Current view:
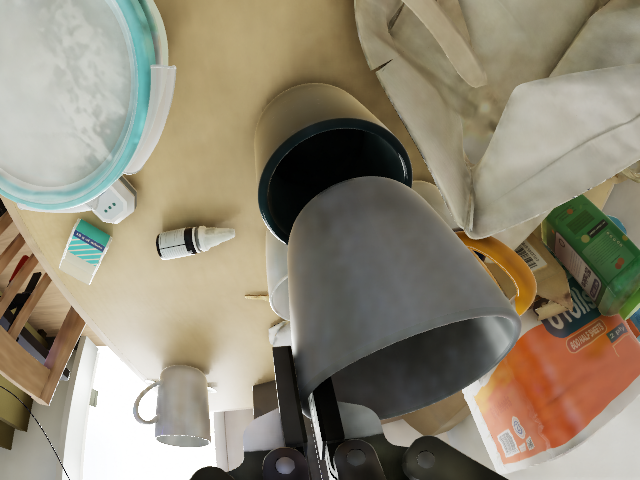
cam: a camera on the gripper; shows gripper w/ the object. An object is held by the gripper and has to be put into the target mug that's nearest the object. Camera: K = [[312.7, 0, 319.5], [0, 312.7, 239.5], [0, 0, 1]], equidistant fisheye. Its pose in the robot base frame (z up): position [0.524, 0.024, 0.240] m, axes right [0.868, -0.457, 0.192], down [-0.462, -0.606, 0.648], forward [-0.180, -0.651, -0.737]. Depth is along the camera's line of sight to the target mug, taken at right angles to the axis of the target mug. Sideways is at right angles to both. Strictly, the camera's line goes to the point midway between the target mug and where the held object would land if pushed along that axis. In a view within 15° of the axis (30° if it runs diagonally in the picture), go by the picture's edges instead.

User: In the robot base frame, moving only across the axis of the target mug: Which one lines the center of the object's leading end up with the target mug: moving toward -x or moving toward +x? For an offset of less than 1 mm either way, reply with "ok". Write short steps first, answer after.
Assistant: Move to the right ≈ -1.0 mm, along [1.00, -0.10, 0.00]
Move further from the camera ≈ -7.8 mm, along [-0.10, -1.00, 0.00]
x: -1.0 × 1.0 + -7.8 × -0.1 = -0.2 mm
Final answer: ok
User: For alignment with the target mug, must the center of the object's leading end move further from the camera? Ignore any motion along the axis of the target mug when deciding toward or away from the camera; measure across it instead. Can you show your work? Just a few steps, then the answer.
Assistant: Leading end at (359, 237), target mug at (339, 196)
Gap along the axis ≈ 29.5 mm
Pushed straight in, it lands at (345, 205)
Its miss has a component of 10.4 px further from the camera
Scale that way ≈ 1.34 px/mm
Offset = 10.4 / 1.34 = 7.8 mm
Final answer: No
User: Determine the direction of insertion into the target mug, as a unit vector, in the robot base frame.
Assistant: [0.00, 0.00, -1.00]
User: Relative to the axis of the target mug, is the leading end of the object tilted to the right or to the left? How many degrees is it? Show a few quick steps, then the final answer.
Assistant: Leading end at (359, 237)
50 mm back along its center line: (390, 312)
If it were straight, that would be at (392, 312)
The difference has a component of 1.5 px to the left
At about 2.35 px/mm, that's 1.5 / 2.35 = 0.6 mm
Its tail end leans asin(0.6 / 50) = 1° that way, so its leading end points to the right
Final answer: Right, 1°
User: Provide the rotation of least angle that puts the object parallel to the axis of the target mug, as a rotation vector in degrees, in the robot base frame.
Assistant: [0, 1, 0]
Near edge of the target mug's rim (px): (311, 135)
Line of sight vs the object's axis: 44°
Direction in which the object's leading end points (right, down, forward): [-0.18, -0.65, 0.74]
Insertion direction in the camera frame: [-0.19, -0.65, 0.74]
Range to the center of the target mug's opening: 18.4 cm
